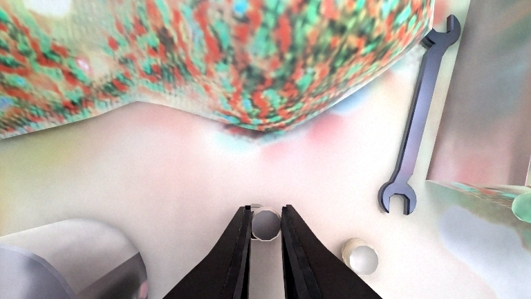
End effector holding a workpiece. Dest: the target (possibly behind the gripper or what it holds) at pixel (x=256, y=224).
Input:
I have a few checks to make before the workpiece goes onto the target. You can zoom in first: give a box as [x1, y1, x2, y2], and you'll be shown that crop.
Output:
[220, 190, 320, 290]
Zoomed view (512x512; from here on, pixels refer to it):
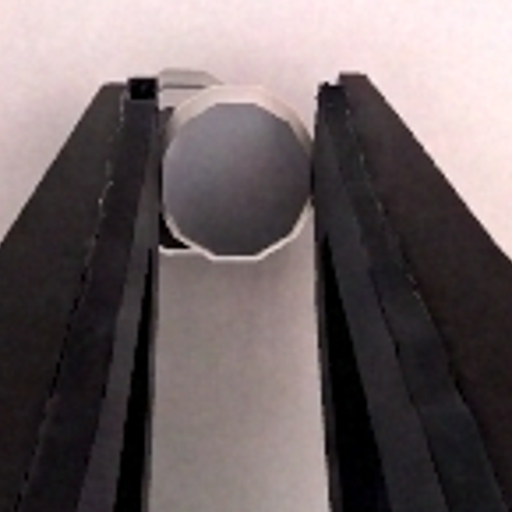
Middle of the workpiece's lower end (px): [235, 165]
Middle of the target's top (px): [184, 176]
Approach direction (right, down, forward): [-0.01, 0.10, 0.99]
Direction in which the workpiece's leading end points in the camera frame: [-0.02, 0.08, 1.00]
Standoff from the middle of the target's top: 2.9 mm
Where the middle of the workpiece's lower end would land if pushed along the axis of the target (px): [234, 157]

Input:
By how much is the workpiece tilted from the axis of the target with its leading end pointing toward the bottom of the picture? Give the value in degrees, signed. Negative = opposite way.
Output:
-1

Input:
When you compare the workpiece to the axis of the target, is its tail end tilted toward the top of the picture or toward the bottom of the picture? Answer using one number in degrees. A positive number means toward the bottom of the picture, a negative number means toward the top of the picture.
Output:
1

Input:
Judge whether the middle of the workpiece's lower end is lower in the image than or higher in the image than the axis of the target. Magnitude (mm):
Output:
1.8 mm higher

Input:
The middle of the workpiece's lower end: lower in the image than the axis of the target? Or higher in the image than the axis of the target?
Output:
Higher
